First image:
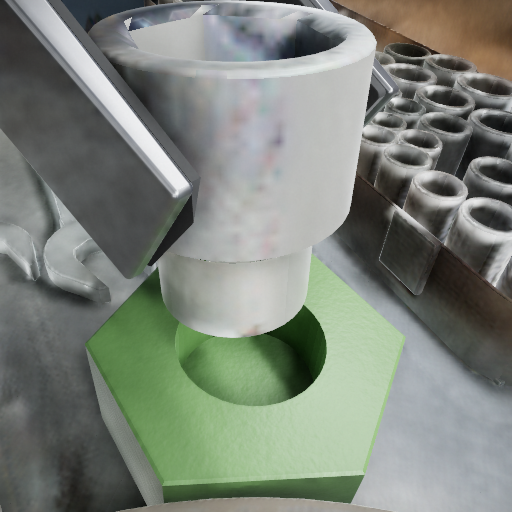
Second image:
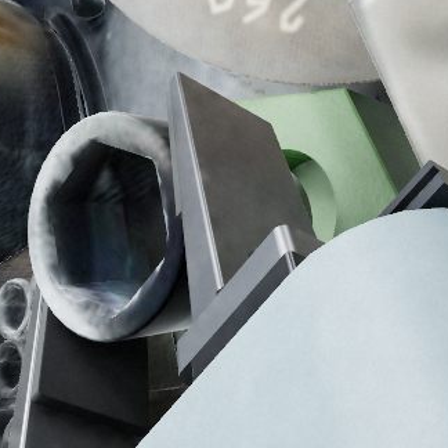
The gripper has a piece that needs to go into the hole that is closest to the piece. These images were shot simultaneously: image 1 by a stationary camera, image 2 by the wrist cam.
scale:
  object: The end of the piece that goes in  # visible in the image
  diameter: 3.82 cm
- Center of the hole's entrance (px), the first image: [251, 338]
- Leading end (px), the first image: [234, 286]
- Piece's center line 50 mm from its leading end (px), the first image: [233, 101]
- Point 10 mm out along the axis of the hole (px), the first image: [254, 315]
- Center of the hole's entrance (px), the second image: [280, 215]
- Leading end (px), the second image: [259, 223]
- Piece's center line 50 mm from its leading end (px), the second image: [142, 224]
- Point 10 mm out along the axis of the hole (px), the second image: [261, 212]
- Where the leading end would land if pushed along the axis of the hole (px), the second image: [293, 227]
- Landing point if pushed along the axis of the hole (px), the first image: [231, 328]

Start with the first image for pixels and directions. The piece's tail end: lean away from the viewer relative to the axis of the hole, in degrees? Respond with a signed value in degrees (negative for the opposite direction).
3.6

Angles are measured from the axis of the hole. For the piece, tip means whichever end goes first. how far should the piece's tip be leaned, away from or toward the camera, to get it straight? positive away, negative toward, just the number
+3.6°

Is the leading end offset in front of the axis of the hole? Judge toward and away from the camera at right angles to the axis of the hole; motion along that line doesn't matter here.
No

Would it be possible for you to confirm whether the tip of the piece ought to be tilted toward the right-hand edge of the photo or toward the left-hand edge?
It ought to be tilted toward the left-hand edge.

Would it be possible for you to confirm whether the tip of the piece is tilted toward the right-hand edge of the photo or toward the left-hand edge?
It is tilted toward the right-hand edge.

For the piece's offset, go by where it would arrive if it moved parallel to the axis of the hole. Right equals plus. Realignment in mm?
6 mm

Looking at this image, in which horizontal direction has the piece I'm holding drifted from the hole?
To the left.
